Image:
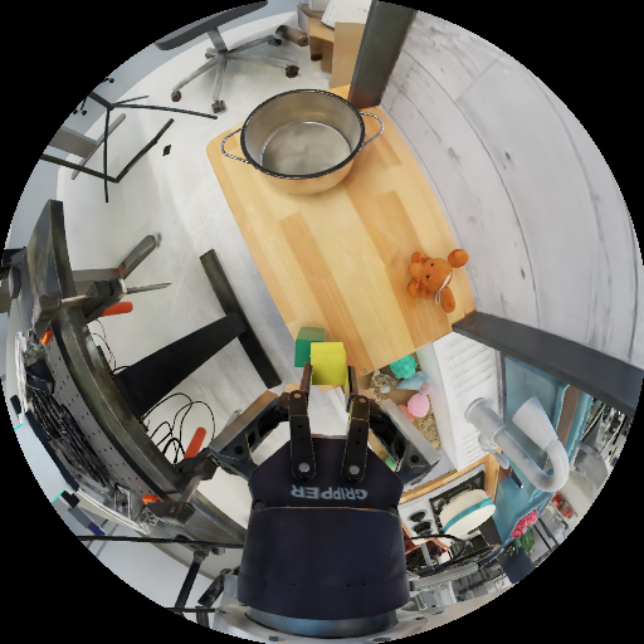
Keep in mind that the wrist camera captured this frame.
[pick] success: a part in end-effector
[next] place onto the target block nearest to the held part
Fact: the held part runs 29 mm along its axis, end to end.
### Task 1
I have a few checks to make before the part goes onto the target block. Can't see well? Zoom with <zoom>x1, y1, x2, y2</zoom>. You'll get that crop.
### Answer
<zoom>250, 310, 380, 440</zoom>
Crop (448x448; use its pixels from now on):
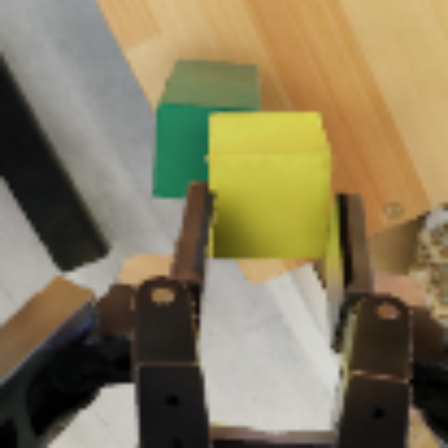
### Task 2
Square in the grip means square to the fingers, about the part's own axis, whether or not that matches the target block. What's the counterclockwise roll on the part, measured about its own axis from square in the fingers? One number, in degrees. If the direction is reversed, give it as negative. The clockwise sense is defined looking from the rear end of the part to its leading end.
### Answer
5.6
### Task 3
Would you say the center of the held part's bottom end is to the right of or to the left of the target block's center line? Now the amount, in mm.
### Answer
right, 16.5 mm
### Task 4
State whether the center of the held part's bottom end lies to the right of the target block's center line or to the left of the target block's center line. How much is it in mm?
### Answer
right, 16.5 mm
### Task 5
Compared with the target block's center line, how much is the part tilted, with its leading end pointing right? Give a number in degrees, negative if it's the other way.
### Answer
-1.8
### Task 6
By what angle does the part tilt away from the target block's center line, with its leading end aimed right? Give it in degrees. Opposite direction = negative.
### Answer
-1.8
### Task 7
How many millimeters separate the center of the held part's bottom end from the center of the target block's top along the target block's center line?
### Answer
Hard to tell from this far: roughly 0 to 11 mm. A closer look would help.
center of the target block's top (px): [205, 155]
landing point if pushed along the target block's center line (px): [264, 155]
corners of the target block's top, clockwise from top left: [156, 102], [261, 110], [252, 206], [151, 198]
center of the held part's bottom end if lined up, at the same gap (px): [204, 161]
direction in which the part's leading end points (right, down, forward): [-0.03, -0.27, 0.96]
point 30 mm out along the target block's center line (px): [198, 197]
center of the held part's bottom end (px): [264, 160]
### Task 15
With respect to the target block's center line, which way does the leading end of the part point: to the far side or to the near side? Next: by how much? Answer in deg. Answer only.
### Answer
near side, 3.9 degrees
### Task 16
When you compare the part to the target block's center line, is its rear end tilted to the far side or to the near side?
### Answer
far side
